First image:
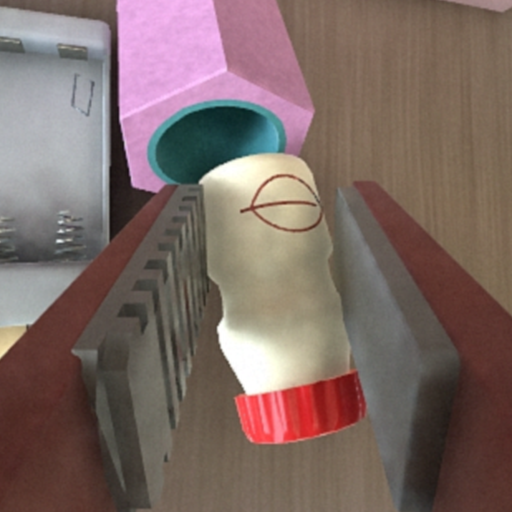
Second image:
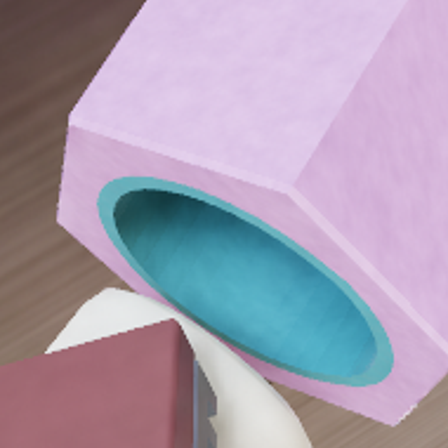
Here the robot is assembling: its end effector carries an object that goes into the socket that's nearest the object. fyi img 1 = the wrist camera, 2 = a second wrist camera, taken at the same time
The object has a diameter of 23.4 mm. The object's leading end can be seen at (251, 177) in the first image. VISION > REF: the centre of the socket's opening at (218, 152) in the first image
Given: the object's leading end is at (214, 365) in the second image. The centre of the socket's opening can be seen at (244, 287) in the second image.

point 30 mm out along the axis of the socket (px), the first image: (243, 299)
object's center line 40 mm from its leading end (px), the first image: (300, 396)
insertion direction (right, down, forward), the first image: [-0.18, -0.84, 0.52]
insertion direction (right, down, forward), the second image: [0.48, -0.84, 0.26]
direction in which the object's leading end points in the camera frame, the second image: [0.60, -0.79, 0.15]
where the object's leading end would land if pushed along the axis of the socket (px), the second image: (242, 318)
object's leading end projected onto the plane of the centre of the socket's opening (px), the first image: (247, 158)
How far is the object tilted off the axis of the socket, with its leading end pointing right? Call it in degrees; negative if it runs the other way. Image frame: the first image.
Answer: -1
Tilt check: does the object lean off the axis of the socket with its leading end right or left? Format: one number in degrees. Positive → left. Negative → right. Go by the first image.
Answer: 1
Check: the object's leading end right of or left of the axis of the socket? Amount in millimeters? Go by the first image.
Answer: right, 5 mm
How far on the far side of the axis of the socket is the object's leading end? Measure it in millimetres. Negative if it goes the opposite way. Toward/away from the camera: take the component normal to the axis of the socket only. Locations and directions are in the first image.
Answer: 4
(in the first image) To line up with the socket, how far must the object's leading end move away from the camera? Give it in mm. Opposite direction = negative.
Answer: -4
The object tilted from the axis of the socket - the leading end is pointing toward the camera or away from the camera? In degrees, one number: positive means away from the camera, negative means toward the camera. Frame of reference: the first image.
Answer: -10
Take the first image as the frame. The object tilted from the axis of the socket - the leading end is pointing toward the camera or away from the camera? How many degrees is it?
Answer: toward, 10°
